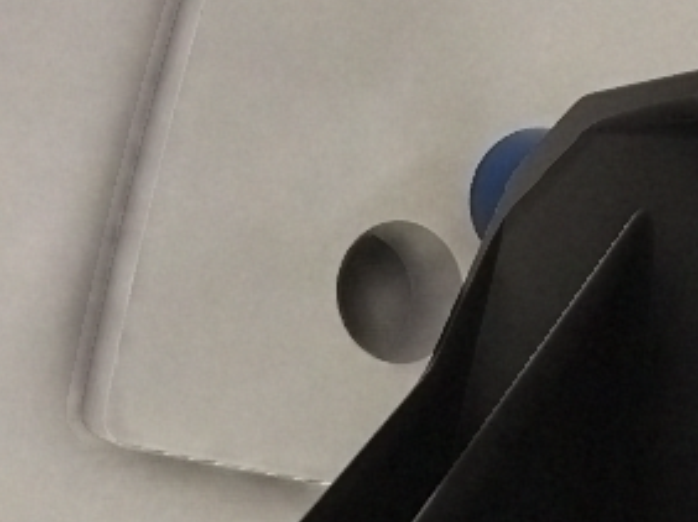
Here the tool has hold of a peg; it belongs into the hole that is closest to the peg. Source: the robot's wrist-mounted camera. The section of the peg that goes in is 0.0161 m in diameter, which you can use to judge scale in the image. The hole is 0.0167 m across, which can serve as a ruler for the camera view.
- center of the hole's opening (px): (402, 291)
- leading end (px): (537, 199)
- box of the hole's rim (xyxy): [337, 221, 463, 362]
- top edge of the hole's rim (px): (392, 220)
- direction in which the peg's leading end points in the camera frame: [-0.34, -0.11, 0.93]
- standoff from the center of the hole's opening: 16.8 mm
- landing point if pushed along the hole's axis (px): (461, 213)
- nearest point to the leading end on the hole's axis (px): (475, 286)
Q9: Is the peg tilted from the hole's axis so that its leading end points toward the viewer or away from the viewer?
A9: away
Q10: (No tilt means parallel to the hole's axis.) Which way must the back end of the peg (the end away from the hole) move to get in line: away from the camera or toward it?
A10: Away from the camera
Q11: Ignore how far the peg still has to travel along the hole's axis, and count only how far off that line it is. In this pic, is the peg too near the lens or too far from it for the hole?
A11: Too far
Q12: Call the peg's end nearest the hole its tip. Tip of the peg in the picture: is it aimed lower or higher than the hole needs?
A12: higher
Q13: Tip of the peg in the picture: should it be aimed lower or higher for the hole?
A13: lower
